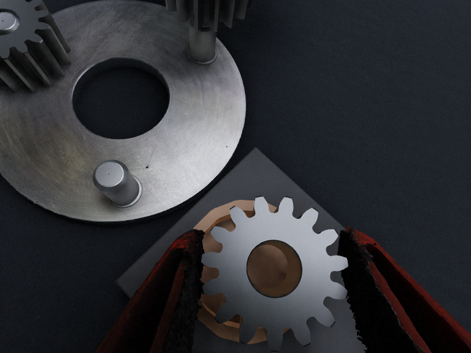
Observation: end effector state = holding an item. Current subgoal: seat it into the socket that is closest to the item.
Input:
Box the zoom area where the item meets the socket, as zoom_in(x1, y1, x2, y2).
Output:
zoom_in(120, 133, 340, 353)
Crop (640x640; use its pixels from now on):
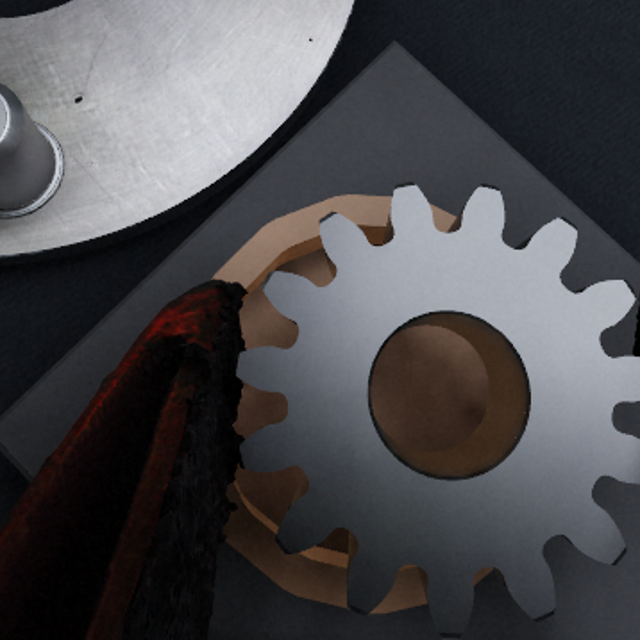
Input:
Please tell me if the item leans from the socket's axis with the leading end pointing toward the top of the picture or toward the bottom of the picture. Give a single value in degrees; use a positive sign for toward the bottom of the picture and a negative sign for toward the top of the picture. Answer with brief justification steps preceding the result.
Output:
Leading end at (427, 387)
20 mm back along its center line: (443, 391)
If it were straight, that would be at (470, 382)
The difference has a component of 9.1 px toward the bottom of the picture
At about 10.14 px/mm, that's 9.1 / 10.14 = 0.9 mm
Its rear end leans asin(0.9 / 20) = 3° that way, so its leading end points toward the top of the picture
Answer: -3
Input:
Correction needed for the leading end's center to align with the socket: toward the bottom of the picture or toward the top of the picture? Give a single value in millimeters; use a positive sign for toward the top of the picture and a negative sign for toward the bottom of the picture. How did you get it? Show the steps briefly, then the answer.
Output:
Leading end at (427, 387), socket at (378, 388)
Gap along the axis ≈ 15.6 mm
Pushed straight in, it lands at (403, 389)
Its miss has a component of 1.5 px toward the bottom of the picture
Scale that way ≈ 7.36 px/mm
Offset = 1.5 / 7.36 = 0.2 mm
Answer: 0.2
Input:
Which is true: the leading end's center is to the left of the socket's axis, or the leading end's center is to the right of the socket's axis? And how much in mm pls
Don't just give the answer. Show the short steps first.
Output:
Leading end at (427, 387), socket at (378, 388)
Gap along the axis ≈ 15.6 mm
Pushed straight in, it lands at (403, 389)
Its miss has a component of 24.7 px to the right
Scale that way ≈ 6.96 px/mm
Offset = 24.7 / 6.96 = 3.5 mm
Answer: right, 3.5 mm
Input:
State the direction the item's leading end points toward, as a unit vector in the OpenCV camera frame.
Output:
[0.02, 0.27, 0.96]
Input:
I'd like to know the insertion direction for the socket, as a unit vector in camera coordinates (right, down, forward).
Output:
[-0.12, 0.31, 0.94]
